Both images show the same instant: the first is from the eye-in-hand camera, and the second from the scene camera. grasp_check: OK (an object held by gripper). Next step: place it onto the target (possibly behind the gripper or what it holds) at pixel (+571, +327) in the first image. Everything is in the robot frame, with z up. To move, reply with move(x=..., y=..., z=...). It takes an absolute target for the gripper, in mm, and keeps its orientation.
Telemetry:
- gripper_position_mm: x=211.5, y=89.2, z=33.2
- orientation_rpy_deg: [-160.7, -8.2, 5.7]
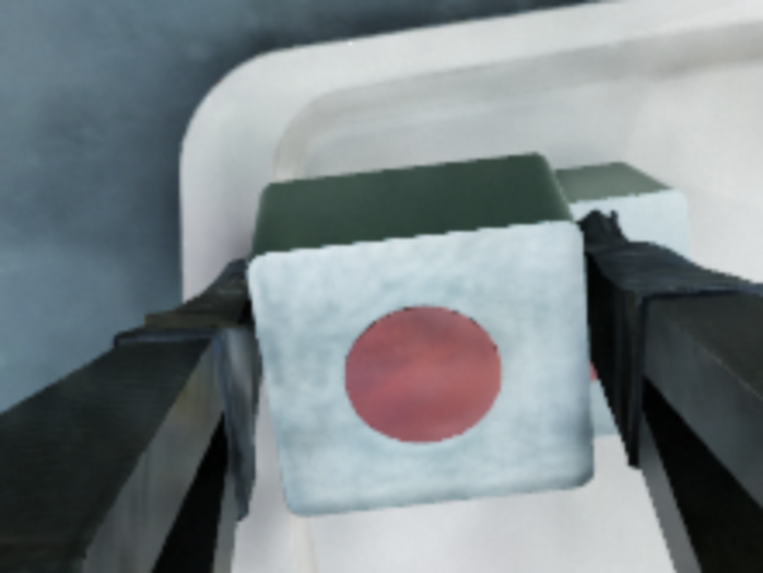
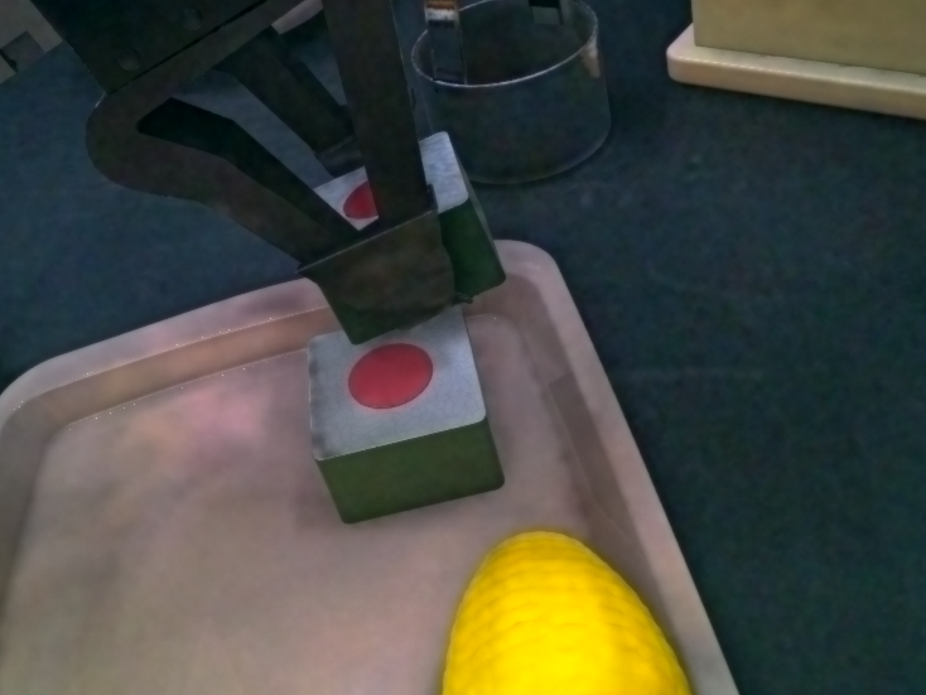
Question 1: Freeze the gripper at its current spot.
move(x=211.5, y=89.2, z=33.2)
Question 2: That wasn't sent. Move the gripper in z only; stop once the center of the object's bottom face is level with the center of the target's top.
move(x=211.5, y=89.2, z=27.2)
